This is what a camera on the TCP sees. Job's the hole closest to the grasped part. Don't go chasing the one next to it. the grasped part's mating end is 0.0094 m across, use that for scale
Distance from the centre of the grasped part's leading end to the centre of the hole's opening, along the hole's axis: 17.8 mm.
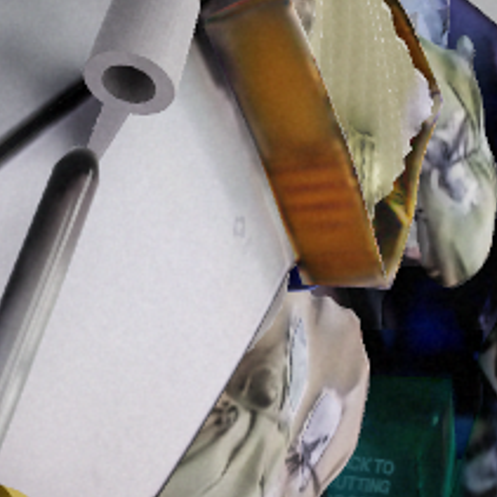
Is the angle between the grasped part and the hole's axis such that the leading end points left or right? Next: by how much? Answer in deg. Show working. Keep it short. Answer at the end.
Leading end at [83, 154]
30 mm back along its center line: [32, 291]
If it were straight, that would be at [33, 290]
The difference has a component of 0.7 px left
At about 5.64 px/mm, that's 0.7 / 5.64 = 0.1 mm
Its rear end leans asin(0.1 / 30) = 0° that way
=> 0 degrees
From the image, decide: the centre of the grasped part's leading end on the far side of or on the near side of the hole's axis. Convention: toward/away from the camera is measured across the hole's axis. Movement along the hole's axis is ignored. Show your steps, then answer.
Leading end at [83, 154], hole at [128, 84]
Gap along the axis ≈ 17.8 mm
Pushed straight in, it lands at [108, 89]
Its miss has a component of 11.2 px to the far side
Scale that way ≈ 2.98 px/mm
Offset = 11.2 / 2.98 = 3.8 mm
=> far side
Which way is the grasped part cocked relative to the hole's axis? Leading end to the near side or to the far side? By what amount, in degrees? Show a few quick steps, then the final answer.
If it were straight, the grasped part would be seen about 58° from end-on
It's seen about 59° from end-on
Its rear end leans 59 - 58 = 1° to the far side, so its leading end points to the near side
=> 1 degree to the near side
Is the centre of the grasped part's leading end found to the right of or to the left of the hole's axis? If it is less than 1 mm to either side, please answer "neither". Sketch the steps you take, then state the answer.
Leading end at [83, 154], hole at [128, 84]
Gap along the axis ≈ 17.8 mm
Pushed straight in, it lands at [108, 89]
Its miss has a component of 17.7 px left
Scale that way ≈ 4.81 px/mm
Offset = 17.7 / 4.81 = 3.7 mm
=> left
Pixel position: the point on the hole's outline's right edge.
[155, 94]
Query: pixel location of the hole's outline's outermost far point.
[122, 100]
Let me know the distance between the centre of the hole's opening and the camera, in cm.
12.5 cm
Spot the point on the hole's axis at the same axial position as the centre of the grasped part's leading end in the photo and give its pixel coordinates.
[105, 151]
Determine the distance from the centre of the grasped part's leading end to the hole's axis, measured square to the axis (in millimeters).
5.2
